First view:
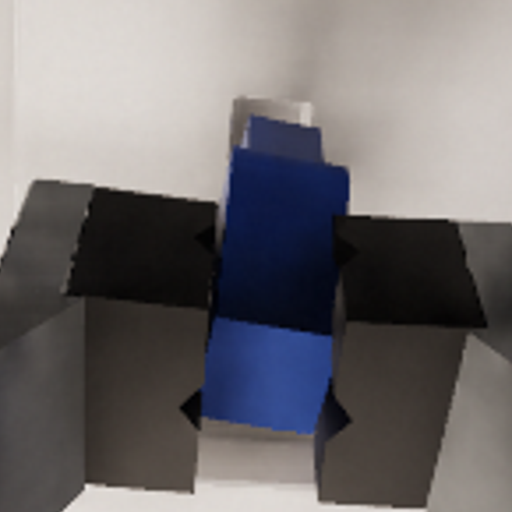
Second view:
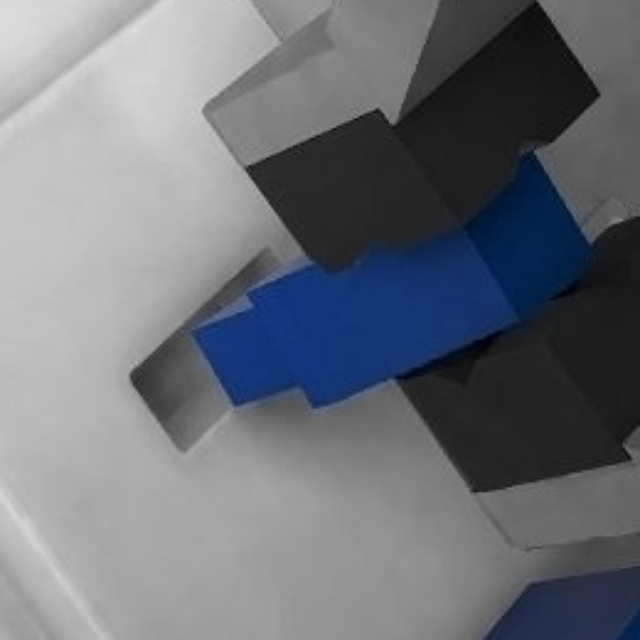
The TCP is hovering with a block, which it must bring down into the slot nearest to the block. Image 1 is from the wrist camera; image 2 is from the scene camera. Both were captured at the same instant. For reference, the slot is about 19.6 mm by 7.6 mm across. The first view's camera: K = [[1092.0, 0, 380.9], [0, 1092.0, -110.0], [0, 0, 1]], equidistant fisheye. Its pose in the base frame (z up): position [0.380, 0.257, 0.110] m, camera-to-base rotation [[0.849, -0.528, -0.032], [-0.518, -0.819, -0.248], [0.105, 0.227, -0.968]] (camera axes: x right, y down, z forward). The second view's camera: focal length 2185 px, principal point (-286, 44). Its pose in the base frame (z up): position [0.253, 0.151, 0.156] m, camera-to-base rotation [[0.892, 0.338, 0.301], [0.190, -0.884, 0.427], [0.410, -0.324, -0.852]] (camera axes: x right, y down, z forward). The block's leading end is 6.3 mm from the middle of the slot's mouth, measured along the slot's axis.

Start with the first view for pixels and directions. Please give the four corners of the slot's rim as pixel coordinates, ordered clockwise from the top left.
(233, 96), (312, 103), (293, 273), (219, 268)
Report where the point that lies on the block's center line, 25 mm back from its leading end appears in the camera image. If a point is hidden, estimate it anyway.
(265, 371)
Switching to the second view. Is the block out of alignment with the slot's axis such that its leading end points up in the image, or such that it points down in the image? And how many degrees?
0 degrees
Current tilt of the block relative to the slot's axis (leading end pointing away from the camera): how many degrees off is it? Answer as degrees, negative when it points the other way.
0
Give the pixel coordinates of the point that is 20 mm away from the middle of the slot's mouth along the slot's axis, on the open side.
(396, 290)
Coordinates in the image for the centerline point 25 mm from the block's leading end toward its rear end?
(516, 236)
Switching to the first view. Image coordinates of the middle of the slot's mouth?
(264, 189)
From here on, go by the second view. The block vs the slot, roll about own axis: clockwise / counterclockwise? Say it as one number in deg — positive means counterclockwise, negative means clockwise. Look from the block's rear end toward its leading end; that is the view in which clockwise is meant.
-7
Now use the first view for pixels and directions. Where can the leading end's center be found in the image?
(264, 206)
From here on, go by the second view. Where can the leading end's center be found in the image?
(288, 317)
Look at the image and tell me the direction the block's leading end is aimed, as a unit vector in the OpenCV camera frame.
[-0.41, 0.33, 0.85]
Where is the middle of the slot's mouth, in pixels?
(228, 346)
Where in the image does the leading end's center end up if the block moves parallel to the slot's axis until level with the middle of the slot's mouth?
(238, 334)
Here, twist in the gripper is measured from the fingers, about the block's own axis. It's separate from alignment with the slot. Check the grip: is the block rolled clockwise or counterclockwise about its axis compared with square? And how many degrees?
Clockwise, 6 degrees
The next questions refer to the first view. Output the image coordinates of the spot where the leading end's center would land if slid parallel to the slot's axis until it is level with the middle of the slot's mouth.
(263, 175)
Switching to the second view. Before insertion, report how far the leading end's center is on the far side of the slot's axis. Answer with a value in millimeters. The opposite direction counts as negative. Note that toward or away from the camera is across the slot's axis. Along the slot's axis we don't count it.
1
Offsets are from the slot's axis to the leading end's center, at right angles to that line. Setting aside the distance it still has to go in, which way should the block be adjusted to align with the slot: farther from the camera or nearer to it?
Nearer
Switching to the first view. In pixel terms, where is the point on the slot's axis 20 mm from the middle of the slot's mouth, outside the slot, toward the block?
(266, 303)
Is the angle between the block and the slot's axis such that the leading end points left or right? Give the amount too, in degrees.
0 degrees
